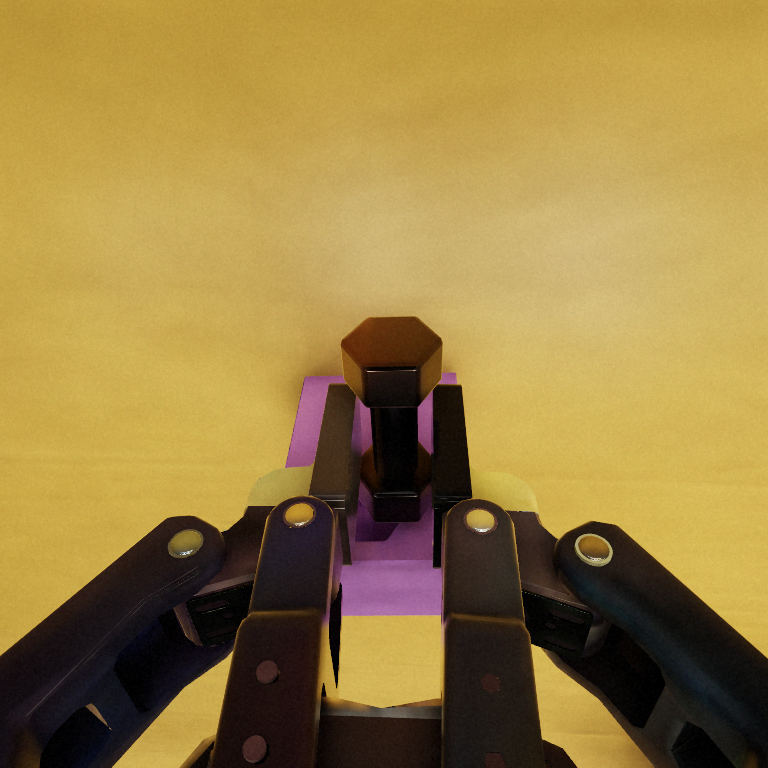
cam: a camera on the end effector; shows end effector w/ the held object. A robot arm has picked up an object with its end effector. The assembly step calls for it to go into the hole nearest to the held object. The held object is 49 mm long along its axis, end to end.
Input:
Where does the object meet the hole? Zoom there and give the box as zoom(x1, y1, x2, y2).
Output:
zoom(200, 310, 550, 660)
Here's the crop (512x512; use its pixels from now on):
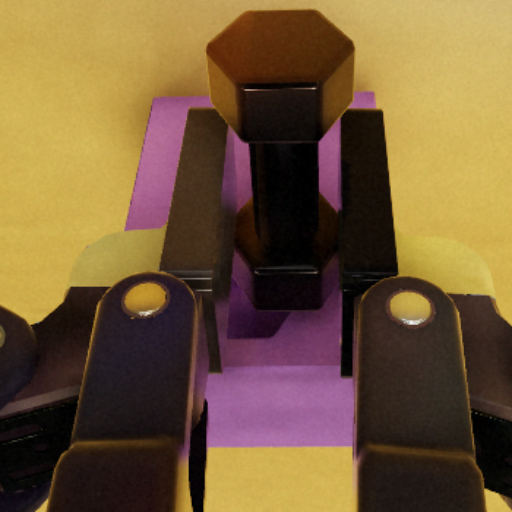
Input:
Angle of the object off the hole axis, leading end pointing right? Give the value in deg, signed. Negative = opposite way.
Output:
-1
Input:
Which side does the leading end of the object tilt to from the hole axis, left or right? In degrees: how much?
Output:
left, 1°
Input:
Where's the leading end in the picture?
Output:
(288, 272)
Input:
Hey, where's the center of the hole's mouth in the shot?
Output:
(235, 281)
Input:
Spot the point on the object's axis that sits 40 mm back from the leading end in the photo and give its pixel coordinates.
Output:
(281, 93)
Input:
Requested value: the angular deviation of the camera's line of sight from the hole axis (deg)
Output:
40°
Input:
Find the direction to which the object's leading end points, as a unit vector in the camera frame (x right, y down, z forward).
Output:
[0.04, 0.78, 0.62]
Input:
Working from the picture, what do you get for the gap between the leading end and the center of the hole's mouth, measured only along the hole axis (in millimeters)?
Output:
1.5 mm
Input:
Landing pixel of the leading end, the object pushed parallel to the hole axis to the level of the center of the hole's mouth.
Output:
(288, 278)
